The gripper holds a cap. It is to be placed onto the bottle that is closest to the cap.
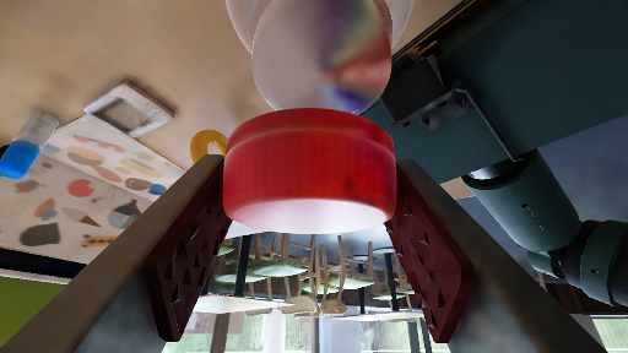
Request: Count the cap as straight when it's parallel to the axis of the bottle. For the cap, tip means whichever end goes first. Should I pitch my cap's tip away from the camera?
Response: Yes.
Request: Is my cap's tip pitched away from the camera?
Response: No.
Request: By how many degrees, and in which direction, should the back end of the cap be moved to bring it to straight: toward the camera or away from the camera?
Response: 9°, toward the camera
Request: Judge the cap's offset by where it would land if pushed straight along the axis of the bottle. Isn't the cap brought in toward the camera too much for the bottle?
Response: No
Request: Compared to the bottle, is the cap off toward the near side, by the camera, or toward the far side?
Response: Toward the far side, 9.4 mm.
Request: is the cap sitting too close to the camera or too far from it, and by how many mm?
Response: too far from the camera, 9.4 mm
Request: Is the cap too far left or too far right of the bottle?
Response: left
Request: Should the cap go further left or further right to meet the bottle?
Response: right
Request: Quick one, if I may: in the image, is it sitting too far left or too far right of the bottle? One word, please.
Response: left
